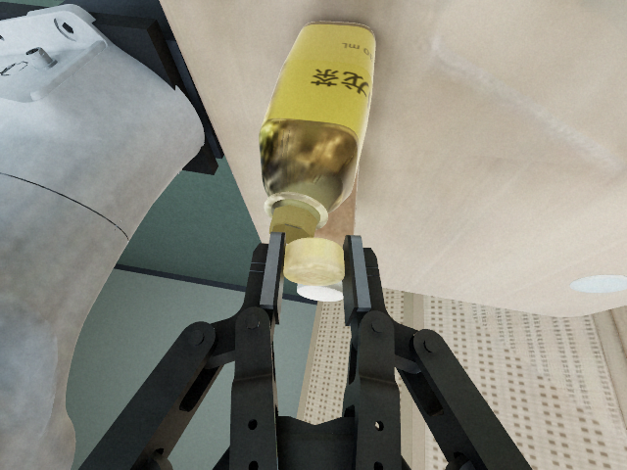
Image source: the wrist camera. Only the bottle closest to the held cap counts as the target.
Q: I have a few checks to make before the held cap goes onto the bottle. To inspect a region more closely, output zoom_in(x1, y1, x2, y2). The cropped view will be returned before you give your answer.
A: zoom_in(230, 170, 400, 340)
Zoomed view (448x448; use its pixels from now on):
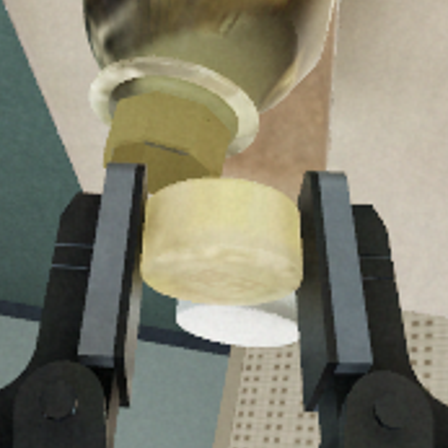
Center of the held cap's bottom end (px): (221, 211)
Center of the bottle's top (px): (160, 171)
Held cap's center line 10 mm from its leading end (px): (219, 260)
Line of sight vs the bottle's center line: 63 degrees
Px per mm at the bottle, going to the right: 5.0
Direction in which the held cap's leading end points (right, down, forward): [0.04, -0.87, 0.49]
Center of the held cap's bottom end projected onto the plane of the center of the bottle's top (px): (227, 181)
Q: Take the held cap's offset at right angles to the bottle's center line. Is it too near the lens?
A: Yes
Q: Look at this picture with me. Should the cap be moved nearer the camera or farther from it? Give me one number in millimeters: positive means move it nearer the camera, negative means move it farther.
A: -2.3 mm
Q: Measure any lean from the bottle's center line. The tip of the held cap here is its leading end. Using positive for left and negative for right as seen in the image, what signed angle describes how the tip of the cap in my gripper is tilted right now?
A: 9°
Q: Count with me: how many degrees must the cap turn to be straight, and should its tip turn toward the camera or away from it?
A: 2 degrees, toward the camera.
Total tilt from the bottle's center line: 9 degrees
